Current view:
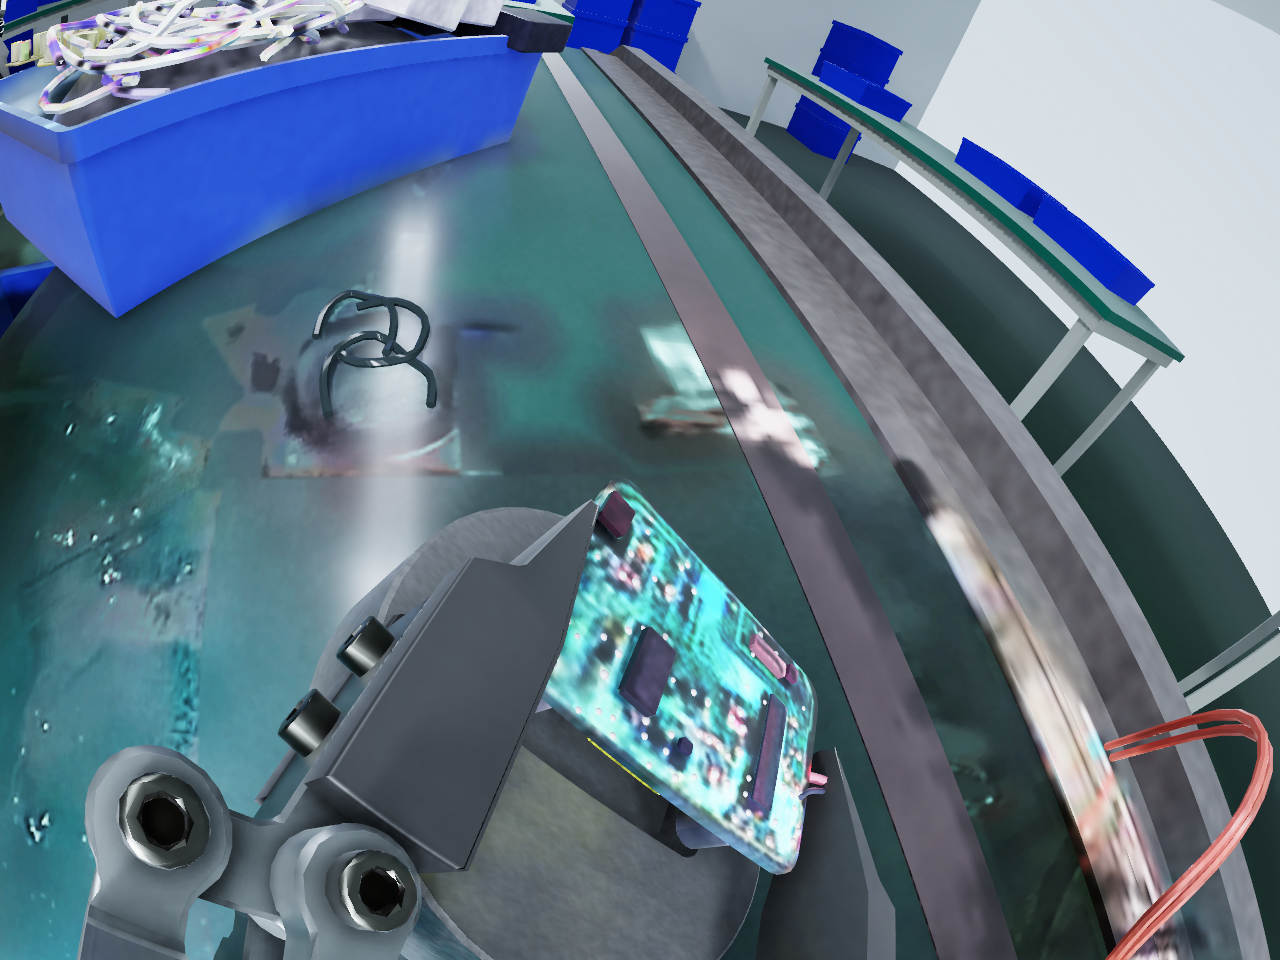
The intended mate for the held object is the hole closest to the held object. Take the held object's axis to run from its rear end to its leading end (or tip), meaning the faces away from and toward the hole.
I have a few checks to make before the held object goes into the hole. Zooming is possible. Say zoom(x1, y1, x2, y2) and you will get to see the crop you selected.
zoom(210, 370, 800, 960)
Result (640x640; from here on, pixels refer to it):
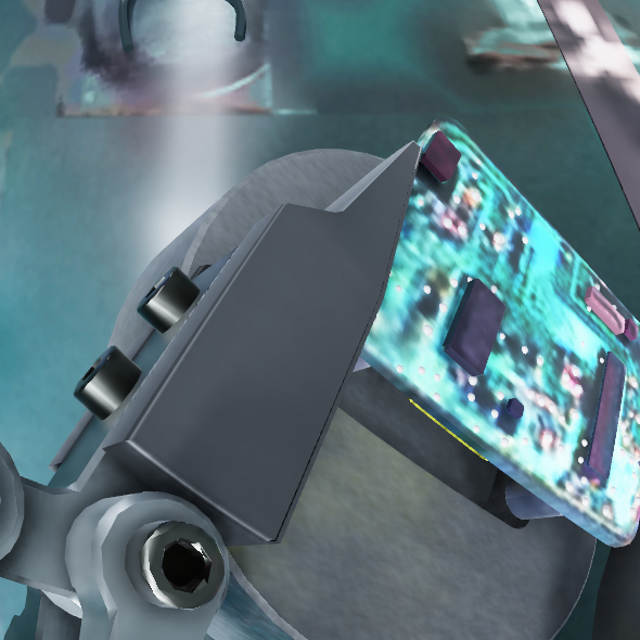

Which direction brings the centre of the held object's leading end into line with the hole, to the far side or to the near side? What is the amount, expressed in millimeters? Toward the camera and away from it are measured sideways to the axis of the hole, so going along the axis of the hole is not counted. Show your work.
Leading end at (447, 381), hole at (441, 400)
Gap along the axis ≈ 7.9 mm
Pushed straight in, it lands at (413, 394)
Its miss has a component of 24.2 px to the near side
Scale that way ≈ 3.76 px/mm
Offset = 24.2 / 3.76 = 6.4 mm
So: Far side, 6.4 mm

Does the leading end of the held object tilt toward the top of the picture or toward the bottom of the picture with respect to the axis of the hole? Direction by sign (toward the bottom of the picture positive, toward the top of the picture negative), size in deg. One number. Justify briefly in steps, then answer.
Leading end at (447, 381)
20 mm back along its center line: (543, 353)
If it were straight, that would be at (545, 340)
The difference has a component of 11.2 px toward the bottom of the picture
At about 6.73 px/mm, that's 11.2 / 6.73 = 1.7 mm
Its rear end leans asin(1.7 / 20) = 5° that way, so its leading end points toward the top of the picture
So: -5

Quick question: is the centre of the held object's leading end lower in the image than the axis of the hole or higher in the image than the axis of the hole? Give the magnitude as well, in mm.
Higher, 2.6 mm

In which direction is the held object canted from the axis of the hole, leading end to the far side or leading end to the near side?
Far side

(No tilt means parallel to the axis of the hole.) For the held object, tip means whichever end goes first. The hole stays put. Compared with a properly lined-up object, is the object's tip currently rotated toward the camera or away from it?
The tip is rotated 5° away from the camera.
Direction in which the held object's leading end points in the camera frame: [-0.71, 0.45, 0.54]
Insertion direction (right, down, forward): [-0.74, 0.52, 0.44]
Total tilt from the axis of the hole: 7 degrees
